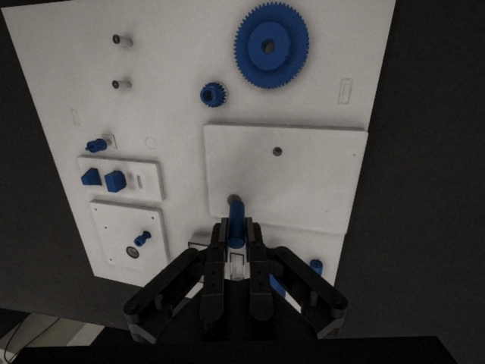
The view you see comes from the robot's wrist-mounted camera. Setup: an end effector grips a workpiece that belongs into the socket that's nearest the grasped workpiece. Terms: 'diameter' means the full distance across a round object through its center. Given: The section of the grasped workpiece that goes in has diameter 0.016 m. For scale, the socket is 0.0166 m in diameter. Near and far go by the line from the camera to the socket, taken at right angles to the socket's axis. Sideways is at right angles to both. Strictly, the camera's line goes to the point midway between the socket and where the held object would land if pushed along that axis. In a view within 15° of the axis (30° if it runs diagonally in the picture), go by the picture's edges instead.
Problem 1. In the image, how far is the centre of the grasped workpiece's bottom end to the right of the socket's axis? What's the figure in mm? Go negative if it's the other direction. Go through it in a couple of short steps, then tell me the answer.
Leading end at x=237, y=206, socket at x=234, y=201
Gap along the axis ≈ 9.4 mm
Pushed straight in, it lands at x=239, y=201
Its miss has a component of 4.6 px to the right
Scale that way ≈ 0.91 px/mm
Offset = 4.6 / 0.91 = 5.1 mm
Answer: 5.1

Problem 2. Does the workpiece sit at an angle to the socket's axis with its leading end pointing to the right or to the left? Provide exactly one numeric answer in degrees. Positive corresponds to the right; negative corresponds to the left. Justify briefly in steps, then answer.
Leading end at x=237, y=206
30 mm back along its center line: x=236, y=226
If it were straight, that would be at x=228, y=221
The difference has a component of 9.7 px to the right
At about 1.06 px/mm, that's 9.7 / 1.06 = 9.2 mm
Its back end leans asin(9.2 / 30) = 18° that way, so its leading end points to the left
Answer: -18

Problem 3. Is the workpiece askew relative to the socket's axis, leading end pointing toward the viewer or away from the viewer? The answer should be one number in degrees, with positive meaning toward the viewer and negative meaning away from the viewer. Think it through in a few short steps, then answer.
Leading end at x=237, y=206
30 mm back along its center line: x=236, y=226
If it were straight, that would be at x=228, y=221
The difference has a component of 1.7 px away from the viewer
At about 0.85 px/mm, that's 1.7 / 0.85 = 2.0 mm
Its back end leans asin(2.0 / 30) = 4° that way, so its leading end points toward the viewer
Answer: 4
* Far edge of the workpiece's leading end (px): x=234, y=211
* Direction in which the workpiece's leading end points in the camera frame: [0.00, -0.57, 0.82]
